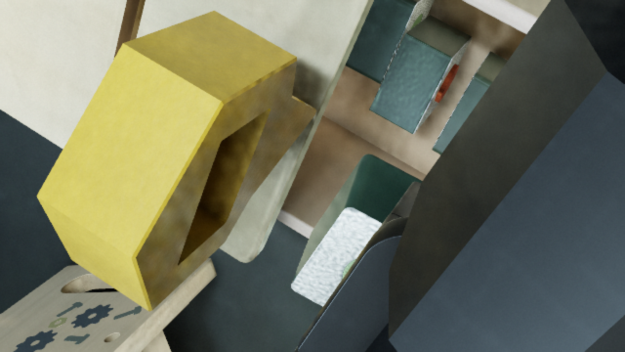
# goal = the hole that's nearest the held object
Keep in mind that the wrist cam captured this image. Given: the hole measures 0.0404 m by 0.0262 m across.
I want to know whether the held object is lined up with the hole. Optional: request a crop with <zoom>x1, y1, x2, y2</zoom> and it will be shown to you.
<zoom>130, 20, 450, 340</zoom>
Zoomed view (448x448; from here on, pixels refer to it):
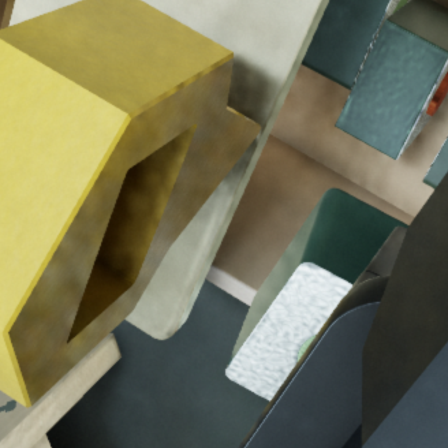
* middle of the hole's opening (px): (132, 233)
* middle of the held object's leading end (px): (273, 280)
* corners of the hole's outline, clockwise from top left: (127, 170), (199, 120), (135, 282), (64, 346)
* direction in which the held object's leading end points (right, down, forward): [-0.89, -0.46, -0.07]
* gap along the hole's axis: 26.3 mm
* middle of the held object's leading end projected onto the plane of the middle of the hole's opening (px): (155, 209)
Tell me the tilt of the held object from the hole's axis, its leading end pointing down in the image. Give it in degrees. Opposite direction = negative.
4
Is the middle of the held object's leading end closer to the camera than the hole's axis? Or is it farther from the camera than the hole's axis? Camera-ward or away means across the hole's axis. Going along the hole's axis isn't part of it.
farther
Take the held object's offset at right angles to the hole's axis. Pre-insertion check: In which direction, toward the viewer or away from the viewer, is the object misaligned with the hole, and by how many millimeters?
Away from the viewer, 5.0 mm
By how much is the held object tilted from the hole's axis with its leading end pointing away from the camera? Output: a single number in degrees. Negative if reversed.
-13
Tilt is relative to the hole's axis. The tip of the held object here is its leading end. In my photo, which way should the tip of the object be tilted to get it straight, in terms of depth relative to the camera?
Away from the camera
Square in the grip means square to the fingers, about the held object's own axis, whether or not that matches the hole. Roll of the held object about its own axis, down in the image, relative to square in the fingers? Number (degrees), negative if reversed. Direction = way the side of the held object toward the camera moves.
9
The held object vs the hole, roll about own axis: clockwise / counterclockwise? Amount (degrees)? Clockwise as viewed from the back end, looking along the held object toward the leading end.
counterclockwise, 9 deg
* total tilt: 14 deg
